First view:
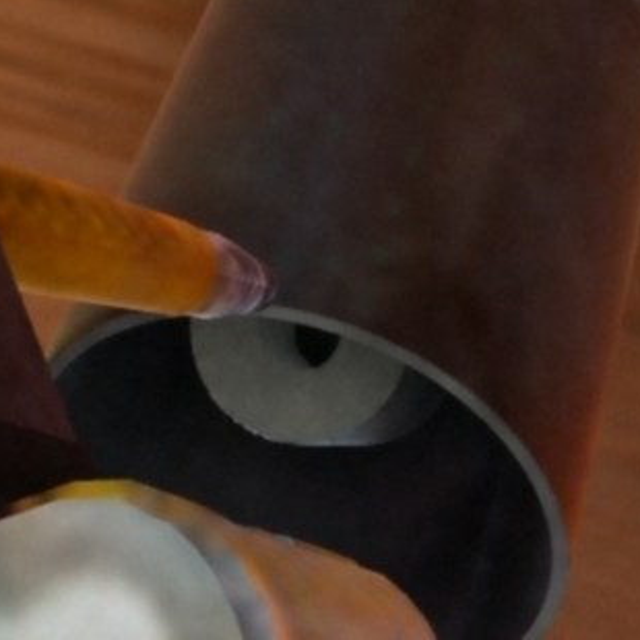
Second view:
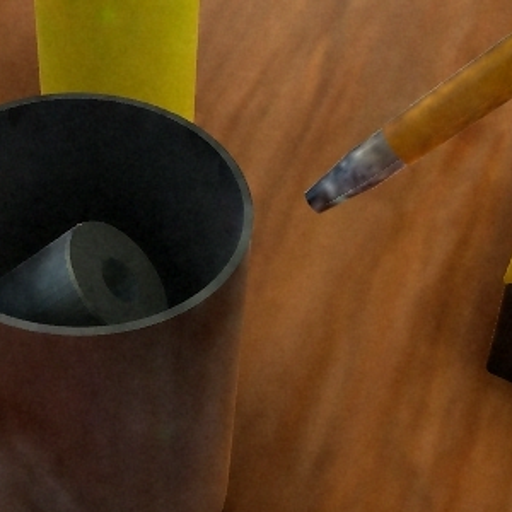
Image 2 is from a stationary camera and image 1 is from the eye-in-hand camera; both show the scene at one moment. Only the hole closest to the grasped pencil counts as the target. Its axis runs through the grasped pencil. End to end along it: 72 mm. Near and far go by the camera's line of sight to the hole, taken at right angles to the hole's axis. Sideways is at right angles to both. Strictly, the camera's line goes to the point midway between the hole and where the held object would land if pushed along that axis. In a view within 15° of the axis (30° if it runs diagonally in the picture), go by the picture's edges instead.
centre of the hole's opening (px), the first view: (298, 326)
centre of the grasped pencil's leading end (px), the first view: (254, 286)
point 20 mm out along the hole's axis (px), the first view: (221, 313)
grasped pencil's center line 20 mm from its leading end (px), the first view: (124, 256)
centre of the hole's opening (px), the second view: (120, 280)
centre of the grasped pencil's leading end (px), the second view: (313, 203)
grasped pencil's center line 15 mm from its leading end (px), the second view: (410, 135)
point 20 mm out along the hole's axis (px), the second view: (229, 209)
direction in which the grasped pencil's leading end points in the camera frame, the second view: [-0.80, 0.49, 0.35]
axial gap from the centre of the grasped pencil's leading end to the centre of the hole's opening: 32.3 mm
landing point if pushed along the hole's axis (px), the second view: (127, 320)
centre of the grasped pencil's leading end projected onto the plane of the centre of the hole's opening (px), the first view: (375, 312)
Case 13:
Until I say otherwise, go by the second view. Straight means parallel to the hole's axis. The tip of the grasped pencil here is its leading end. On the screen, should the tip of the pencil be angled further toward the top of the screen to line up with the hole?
Yes
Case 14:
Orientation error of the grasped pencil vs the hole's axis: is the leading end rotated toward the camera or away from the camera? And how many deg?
toward, 5 deg
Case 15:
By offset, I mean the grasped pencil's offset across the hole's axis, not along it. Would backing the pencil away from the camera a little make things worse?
No
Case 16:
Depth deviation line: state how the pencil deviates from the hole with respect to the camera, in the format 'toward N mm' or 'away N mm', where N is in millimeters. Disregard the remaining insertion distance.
toward 4.0 mm
